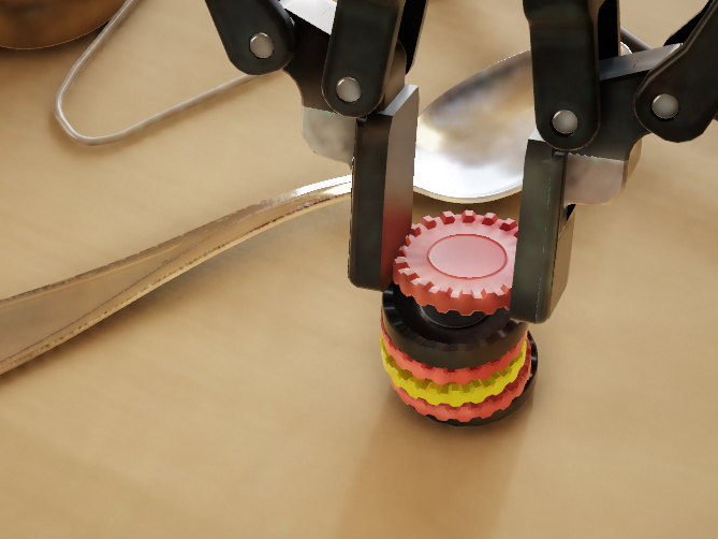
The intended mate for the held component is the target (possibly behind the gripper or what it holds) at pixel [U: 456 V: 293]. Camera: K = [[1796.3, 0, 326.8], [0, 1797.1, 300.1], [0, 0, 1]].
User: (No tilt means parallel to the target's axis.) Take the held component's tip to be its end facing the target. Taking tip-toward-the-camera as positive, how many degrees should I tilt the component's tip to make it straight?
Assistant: -14 degrees
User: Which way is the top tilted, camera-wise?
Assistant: Away from the camera.
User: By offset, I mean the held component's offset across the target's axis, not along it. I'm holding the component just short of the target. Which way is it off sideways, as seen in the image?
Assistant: Right.
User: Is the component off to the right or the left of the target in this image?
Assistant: The right
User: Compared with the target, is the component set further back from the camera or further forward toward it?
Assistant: Further forward
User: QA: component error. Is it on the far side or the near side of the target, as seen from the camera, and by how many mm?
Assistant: Near side, 1.4 mm
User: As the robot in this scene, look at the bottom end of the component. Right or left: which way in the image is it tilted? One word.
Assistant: left
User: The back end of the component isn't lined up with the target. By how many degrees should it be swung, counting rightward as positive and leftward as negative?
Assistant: -3°
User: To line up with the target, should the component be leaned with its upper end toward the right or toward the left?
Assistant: Its upper end should be leaned toward the left.
